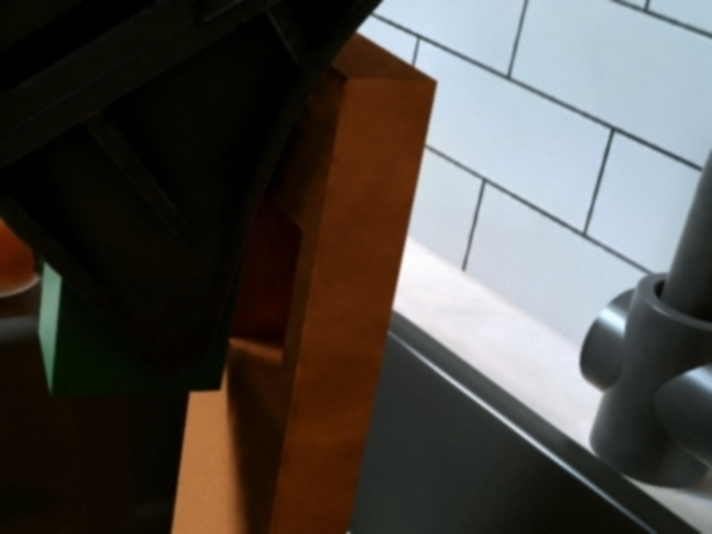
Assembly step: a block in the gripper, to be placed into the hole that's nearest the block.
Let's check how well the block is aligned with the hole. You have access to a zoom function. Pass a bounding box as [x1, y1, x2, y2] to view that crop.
[0, 80, 410, 490]
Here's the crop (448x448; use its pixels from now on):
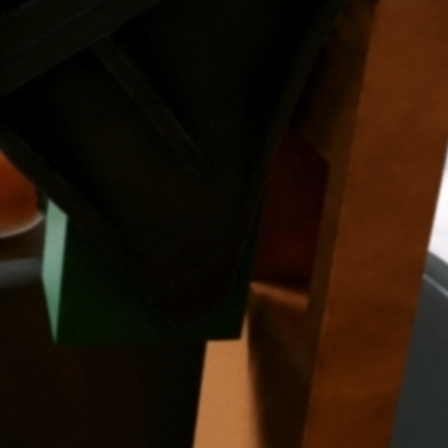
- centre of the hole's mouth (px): (286, 227)
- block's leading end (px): (240, 233)
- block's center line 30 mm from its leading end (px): (98, 233)
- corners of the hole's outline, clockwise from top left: (272, 107), (330, 164), (300, 351), (248, 282)
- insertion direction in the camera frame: [0.88, -0.04, 0.47]
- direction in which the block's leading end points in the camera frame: [0.93, 0.01, 0.37]
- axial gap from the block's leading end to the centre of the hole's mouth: 8.1 mm
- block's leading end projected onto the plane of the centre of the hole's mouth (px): (275, 231)
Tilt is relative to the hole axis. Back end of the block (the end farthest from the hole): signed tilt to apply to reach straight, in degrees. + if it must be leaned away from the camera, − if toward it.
-6°
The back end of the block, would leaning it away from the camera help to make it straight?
No
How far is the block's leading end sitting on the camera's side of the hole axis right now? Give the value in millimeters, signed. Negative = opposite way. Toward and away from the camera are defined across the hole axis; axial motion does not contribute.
-6.1
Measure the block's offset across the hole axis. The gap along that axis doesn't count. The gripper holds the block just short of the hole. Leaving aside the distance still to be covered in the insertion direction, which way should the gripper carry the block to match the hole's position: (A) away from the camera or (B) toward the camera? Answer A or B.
B
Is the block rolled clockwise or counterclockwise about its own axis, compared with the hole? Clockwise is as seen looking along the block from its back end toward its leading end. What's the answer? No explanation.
clockwise
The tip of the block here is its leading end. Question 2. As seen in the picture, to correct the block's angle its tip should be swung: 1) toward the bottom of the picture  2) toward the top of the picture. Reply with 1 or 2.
2
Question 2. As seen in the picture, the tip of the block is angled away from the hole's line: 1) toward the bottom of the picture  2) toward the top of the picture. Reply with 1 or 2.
1
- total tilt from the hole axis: 7°
